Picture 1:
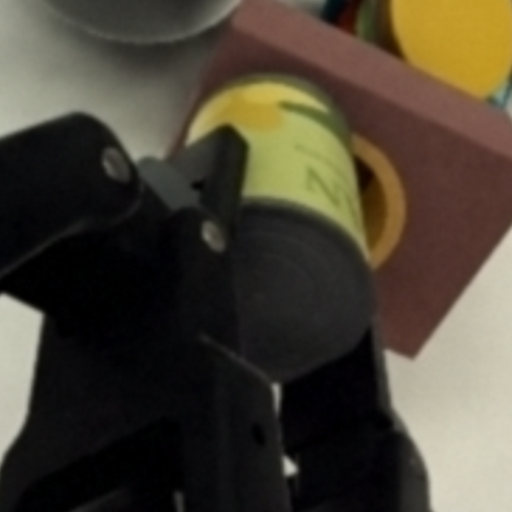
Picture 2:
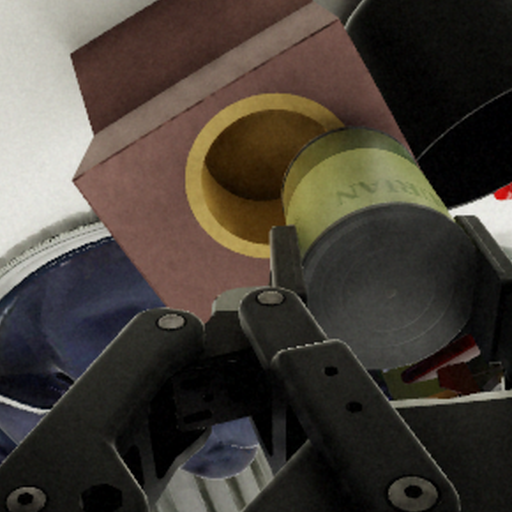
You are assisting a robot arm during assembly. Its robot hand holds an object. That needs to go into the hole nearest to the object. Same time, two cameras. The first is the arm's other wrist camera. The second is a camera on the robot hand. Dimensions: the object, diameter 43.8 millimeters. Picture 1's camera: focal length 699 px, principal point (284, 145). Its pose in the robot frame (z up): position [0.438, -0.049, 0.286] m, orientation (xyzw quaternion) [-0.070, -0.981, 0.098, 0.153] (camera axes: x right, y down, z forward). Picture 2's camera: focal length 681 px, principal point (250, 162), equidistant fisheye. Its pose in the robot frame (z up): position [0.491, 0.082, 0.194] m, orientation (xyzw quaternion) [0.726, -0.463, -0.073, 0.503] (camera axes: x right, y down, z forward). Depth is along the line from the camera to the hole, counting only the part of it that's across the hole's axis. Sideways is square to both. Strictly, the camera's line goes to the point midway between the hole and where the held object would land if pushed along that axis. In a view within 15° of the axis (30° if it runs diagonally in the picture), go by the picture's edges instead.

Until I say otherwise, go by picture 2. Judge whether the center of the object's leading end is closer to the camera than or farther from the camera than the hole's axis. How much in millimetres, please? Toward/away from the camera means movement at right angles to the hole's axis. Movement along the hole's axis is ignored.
Farther, 12.3 mm
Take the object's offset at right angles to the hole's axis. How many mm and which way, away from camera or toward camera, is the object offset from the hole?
12.3 mm away from the camera.
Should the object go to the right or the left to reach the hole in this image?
The left
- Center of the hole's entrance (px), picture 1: (307, 212)
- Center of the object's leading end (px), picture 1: (269, 149)
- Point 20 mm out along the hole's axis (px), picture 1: (306, 251)
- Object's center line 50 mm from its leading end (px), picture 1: (260, 265)
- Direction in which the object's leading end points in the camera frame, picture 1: [0.02, -0.46, 0.89]
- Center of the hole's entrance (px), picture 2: (273, 179)
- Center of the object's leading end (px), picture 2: (351, 193)
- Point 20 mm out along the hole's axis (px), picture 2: (281, 204)
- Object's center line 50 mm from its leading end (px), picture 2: (381, 270)
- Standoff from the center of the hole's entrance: 4.9 mm
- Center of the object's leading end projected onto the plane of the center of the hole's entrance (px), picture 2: (348, 187)
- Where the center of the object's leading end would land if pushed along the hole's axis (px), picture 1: (270, 142)
